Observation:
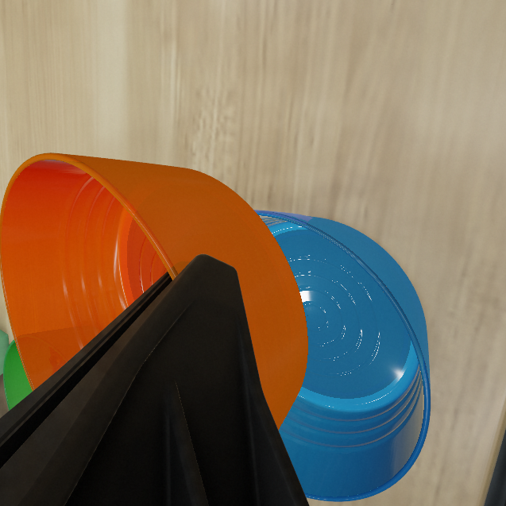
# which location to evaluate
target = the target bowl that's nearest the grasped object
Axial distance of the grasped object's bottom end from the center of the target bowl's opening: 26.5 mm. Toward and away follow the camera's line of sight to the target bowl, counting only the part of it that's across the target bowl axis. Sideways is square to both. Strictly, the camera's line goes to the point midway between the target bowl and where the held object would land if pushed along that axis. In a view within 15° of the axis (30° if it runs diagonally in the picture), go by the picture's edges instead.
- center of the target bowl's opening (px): (265, 355)
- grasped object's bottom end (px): (196, 296)
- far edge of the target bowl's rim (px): (186, 401)
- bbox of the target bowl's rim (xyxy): [159, 214, 424, 498]
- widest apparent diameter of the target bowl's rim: 315 px
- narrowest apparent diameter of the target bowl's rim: 223 px
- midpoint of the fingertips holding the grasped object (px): (204, 265)
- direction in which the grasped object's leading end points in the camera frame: [0.75, -0.22, 0.62]
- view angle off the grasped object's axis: 53°
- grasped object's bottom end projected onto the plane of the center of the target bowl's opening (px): (237, 274)
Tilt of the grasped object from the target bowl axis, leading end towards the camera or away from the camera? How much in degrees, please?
towards, 8°
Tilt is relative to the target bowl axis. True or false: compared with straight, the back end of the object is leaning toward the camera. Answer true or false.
false
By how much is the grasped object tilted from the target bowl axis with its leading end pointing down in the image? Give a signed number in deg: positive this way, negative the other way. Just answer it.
3
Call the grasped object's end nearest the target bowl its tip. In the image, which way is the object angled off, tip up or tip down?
Tip down
